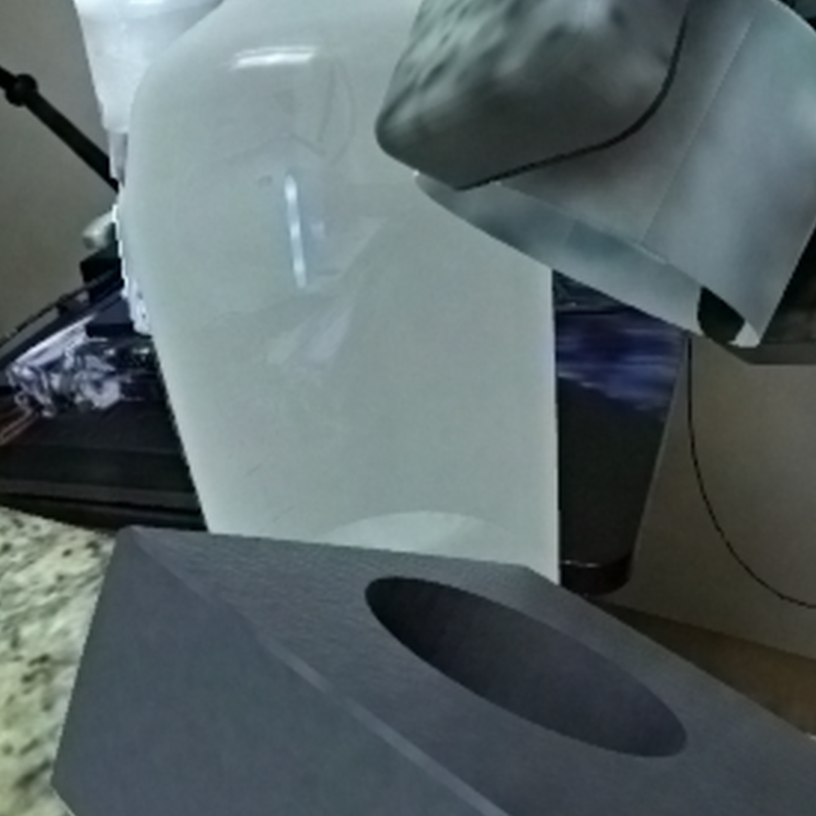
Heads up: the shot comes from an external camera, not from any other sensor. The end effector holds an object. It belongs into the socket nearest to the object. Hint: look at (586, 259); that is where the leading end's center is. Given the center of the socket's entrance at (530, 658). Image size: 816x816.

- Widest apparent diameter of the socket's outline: 356 px
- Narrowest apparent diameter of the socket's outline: 94 px
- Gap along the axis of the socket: 34 mm
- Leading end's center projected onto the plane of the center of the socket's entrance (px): (417, 626)
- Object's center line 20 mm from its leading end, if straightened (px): (679, 63)
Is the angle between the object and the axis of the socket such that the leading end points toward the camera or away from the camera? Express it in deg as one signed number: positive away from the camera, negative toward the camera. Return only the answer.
2
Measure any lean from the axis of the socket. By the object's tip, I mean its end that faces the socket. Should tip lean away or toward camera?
toward
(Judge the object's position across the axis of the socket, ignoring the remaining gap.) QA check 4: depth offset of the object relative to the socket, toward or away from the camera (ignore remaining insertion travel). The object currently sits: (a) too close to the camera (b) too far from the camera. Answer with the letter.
a
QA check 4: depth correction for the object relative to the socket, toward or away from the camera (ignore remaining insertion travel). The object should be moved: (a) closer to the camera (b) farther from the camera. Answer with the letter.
b
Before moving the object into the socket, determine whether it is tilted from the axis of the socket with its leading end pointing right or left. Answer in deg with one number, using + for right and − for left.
-1
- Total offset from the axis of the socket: 12 mm
